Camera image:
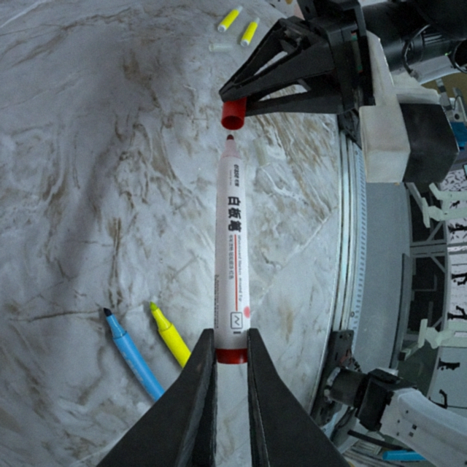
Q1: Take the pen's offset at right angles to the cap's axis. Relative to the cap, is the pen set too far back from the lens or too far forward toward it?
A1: Too far back from the lens, 2.5 mm.
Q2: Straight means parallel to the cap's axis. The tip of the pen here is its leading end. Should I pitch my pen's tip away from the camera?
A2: No.
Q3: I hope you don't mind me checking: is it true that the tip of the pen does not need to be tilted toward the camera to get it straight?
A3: No
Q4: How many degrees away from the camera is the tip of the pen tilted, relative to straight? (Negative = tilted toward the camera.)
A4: 7°
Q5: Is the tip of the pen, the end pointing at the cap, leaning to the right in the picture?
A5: No
